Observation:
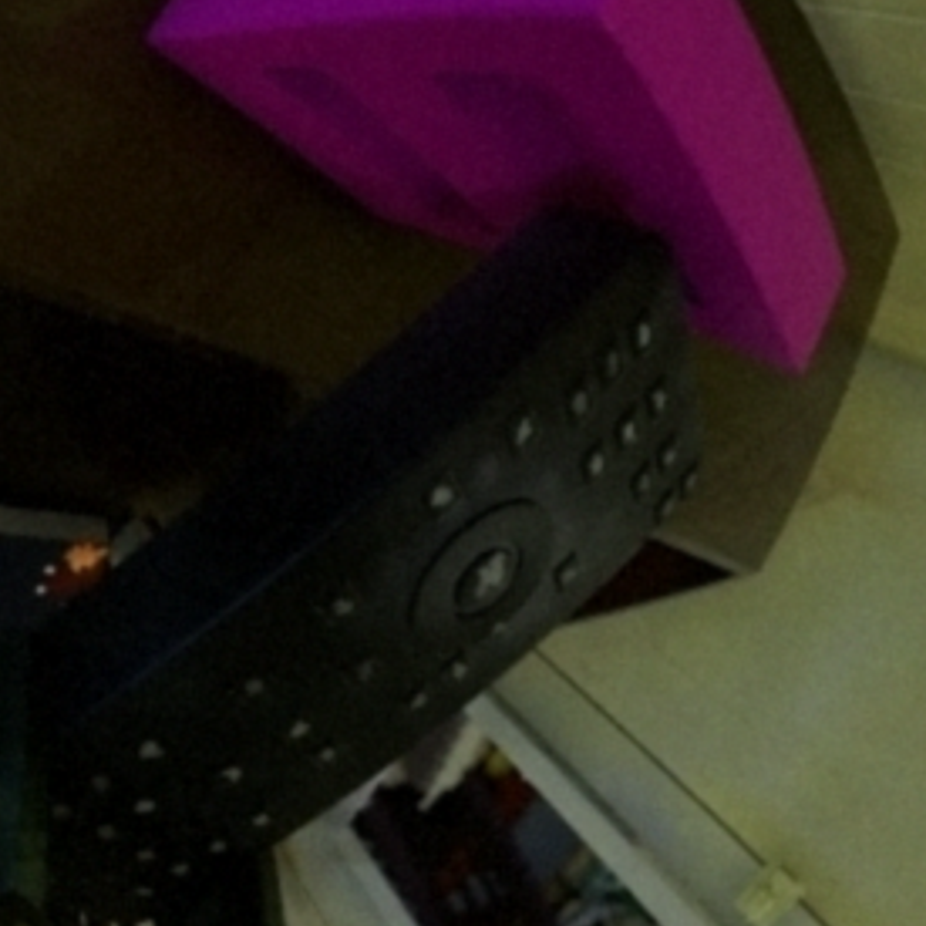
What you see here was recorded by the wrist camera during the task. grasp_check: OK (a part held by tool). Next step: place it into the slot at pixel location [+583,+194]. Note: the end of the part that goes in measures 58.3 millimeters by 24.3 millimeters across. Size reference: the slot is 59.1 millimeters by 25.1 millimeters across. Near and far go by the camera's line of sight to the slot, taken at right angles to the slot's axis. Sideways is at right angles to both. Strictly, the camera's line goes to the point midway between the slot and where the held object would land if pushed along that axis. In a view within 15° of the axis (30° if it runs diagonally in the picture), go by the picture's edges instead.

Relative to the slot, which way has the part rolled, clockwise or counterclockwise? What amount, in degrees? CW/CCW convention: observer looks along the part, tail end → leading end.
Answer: clockwise, 1°

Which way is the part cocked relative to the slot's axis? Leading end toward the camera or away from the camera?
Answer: away

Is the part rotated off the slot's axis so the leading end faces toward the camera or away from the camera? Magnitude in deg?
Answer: away, 15°

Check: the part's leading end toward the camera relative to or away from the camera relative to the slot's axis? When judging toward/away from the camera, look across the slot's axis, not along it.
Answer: away

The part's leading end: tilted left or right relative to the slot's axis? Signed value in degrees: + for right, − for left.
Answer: 15

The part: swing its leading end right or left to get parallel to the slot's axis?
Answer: left

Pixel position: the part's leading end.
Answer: (648,338)

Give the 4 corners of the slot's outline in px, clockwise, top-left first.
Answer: (419,69), (546,77), (709,310), (603,271)

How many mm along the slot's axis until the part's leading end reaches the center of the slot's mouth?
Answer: 10 mm

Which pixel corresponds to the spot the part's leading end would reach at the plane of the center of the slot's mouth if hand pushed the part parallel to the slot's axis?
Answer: (674,287)
